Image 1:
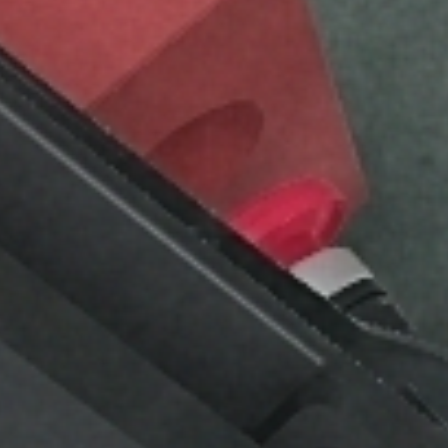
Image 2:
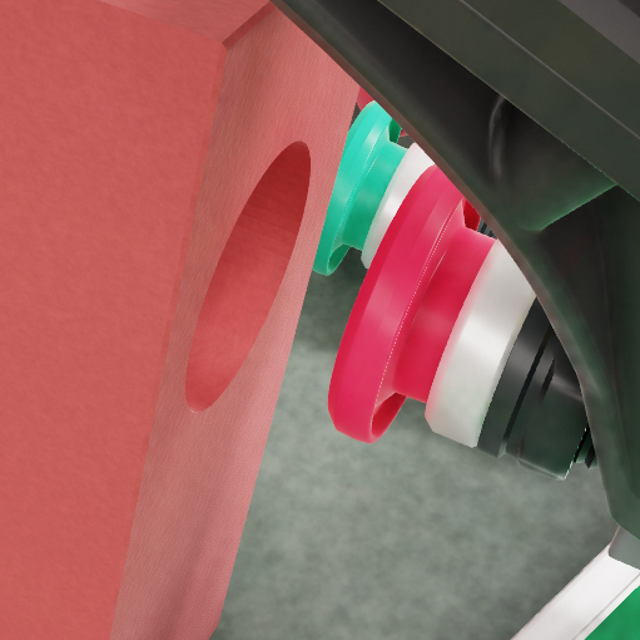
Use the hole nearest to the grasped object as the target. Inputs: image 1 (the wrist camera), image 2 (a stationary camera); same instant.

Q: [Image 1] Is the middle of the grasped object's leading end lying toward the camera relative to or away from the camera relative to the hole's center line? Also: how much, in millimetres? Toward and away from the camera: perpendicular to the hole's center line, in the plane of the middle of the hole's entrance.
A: Toward, 6 mm
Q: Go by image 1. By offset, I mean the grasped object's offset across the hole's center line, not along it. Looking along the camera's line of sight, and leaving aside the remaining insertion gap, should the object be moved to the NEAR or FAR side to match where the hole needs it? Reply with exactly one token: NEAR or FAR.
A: FAR
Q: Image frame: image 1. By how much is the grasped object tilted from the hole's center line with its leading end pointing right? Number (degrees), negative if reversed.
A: +1
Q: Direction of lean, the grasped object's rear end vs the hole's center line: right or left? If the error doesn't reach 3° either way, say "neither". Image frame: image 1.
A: neither
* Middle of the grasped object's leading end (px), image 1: (229, 243)
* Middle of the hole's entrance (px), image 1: (175, 182)
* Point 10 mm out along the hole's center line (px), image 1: (210, 223)
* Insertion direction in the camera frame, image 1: [-0.65, -0.74, 0.15]
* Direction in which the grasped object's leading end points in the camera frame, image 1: [-0.64, -0.75, 0.16]
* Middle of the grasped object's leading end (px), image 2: (373, 288)
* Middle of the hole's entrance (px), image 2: (250, 279)
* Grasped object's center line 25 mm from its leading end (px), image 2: (554, 358)
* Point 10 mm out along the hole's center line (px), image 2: (316, 305)
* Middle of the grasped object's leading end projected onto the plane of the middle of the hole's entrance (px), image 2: (258, 244)
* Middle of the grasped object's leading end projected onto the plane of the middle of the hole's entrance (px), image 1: (169, 173)
